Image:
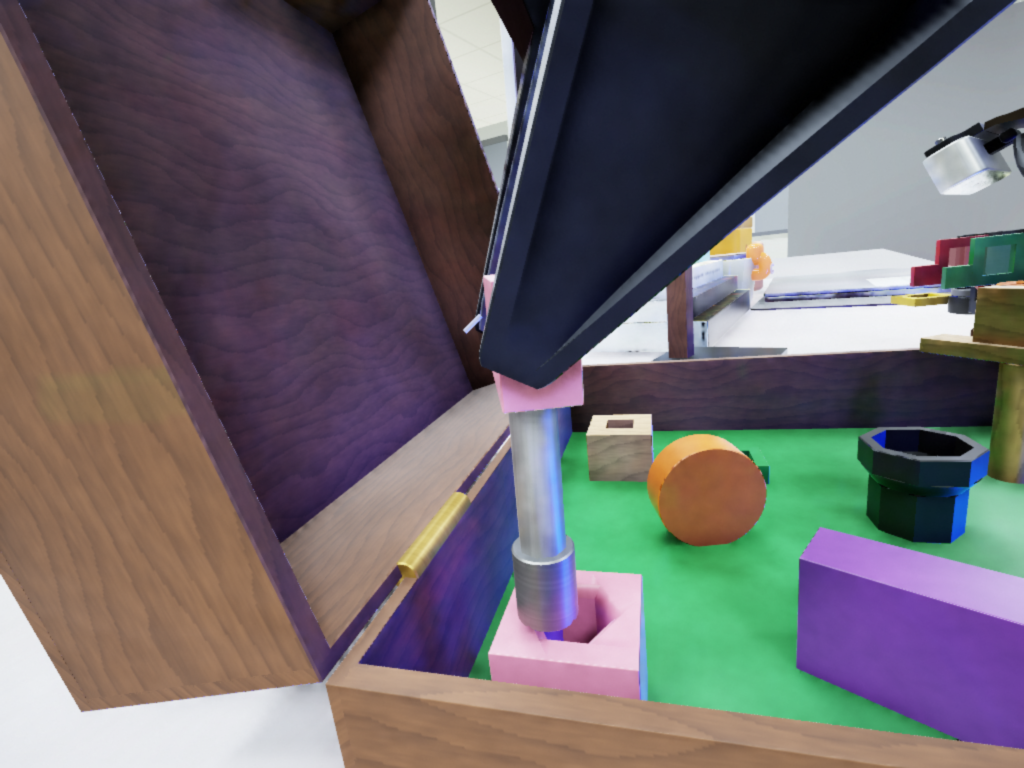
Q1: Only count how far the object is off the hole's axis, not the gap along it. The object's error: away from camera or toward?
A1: Toward the camera.

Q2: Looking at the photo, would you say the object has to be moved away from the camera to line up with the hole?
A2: Yes

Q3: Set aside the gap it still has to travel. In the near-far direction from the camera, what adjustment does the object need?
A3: Move it farther from the camera.

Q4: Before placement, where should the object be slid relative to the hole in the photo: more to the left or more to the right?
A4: It should be slid more to the right.

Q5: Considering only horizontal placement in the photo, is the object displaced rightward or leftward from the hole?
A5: It's displaced leftward.

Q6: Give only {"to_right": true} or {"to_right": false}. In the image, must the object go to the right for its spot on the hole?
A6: {"to_right": true}
